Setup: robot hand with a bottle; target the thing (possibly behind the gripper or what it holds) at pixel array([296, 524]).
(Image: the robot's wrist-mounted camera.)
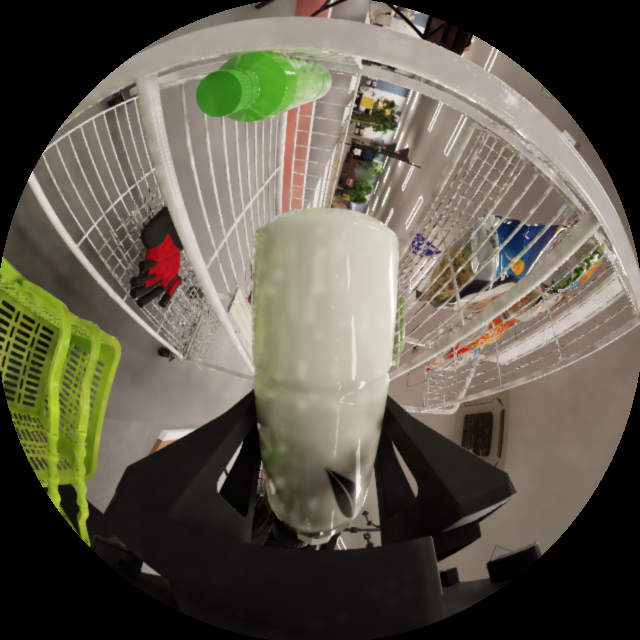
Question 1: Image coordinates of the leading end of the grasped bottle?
(314, 530)

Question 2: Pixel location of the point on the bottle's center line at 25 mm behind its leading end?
(315, 512)

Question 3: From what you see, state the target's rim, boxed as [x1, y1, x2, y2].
[276, 509, 316, 540]

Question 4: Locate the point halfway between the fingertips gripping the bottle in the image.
(319, 394)

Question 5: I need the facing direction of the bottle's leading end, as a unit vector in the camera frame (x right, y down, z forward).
[-0.03, 0.99, 0.13]

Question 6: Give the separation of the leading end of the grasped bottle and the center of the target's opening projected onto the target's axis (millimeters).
6

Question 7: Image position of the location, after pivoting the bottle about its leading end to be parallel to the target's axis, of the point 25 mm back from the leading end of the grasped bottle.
(324, 513)

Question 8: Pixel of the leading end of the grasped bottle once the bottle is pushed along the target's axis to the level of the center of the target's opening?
(312, 533)

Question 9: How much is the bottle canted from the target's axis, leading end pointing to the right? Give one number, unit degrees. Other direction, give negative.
12.4

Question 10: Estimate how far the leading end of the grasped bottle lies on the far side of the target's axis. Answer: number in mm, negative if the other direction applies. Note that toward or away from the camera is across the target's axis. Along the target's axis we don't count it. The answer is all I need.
-2

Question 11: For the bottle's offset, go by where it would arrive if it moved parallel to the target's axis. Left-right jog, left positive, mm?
13 mm
